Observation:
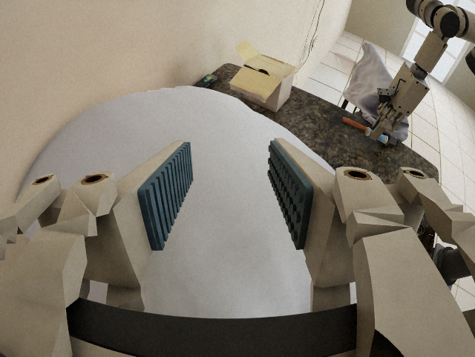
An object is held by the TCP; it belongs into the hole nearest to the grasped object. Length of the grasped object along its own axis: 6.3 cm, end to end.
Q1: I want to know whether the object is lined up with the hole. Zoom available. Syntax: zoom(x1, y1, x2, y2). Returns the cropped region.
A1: zoom(340, 90, 440, 190)
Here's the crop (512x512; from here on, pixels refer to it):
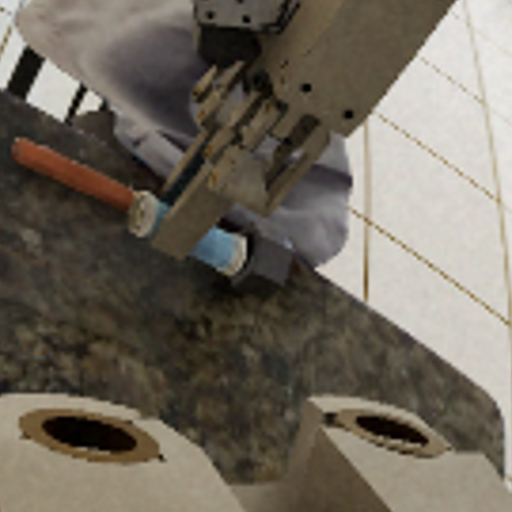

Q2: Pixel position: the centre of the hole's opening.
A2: (243, 252)

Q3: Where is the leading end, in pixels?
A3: (236, 256)

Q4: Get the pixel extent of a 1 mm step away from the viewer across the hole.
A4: 0.8

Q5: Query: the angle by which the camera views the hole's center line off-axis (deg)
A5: 66.2°

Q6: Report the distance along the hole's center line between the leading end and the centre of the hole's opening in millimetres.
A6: 2.7 mm

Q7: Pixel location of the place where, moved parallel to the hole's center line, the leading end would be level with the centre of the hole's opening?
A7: (240, 258)

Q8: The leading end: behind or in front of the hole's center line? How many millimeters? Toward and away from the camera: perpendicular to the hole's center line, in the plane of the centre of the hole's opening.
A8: Can't tell exactly from this view: somewhere between 11.0 mm in front and 10.0 mm behind. A closer look or another angle would help.
